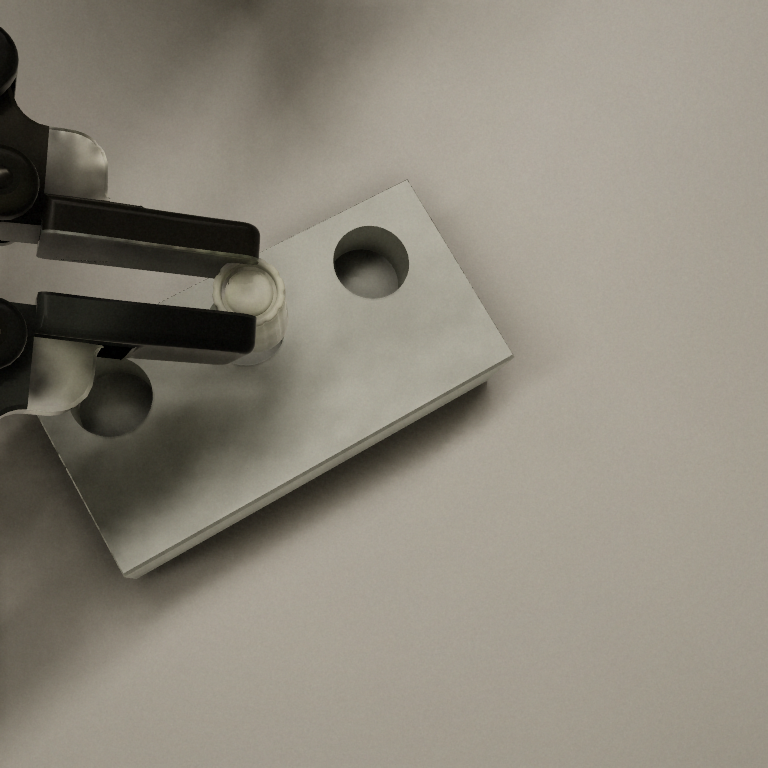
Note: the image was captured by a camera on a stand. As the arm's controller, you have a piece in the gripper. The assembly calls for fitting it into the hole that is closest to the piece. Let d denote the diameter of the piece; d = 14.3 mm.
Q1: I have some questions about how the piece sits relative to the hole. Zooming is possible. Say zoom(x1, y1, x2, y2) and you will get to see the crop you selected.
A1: zoom(190, 190, 440, 440)
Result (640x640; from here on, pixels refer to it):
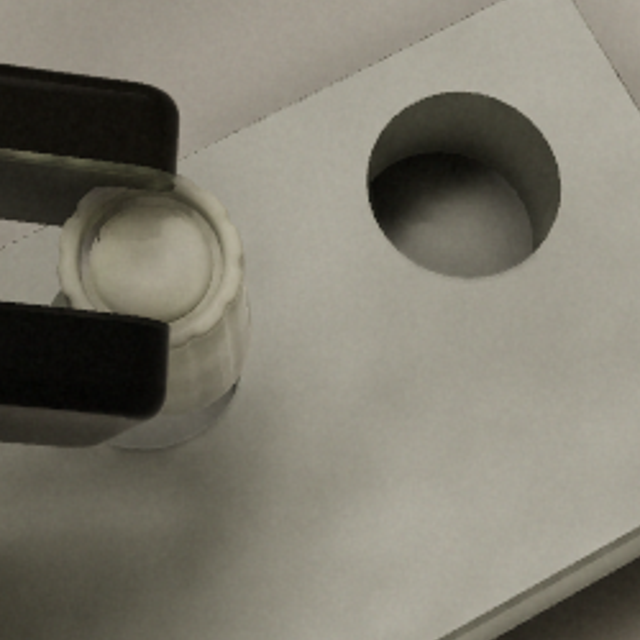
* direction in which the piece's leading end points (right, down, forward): [-0.09, 0.12, 0.99]
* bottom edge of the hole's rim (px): x=139, y=449
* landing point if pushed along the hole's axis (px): x=161, y=394
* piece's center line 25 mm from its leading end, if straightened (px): x=172, y=238
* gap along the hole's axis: 20.9 mm
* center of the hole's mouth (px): x=142, y=350
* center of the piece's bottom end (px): x=166, y=331
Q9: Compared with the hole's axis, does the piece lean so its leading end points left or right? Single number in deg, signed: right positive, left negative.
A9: 3
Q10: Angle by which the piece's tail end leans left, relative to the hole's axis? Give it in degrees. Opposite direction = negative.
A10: 3
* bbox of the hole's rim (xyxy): [39, 253, 244, 448]
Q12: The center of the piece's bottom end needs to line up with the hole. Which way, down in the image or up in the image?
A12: up
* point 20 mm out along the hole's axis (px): x=144, y=286
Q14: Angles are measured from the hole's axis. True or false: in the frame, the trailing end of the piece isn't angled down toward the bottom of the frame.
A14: False
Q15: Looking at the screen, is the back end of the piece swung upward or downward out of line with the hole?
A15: downward
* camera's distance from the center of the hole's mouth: 23.0 cm
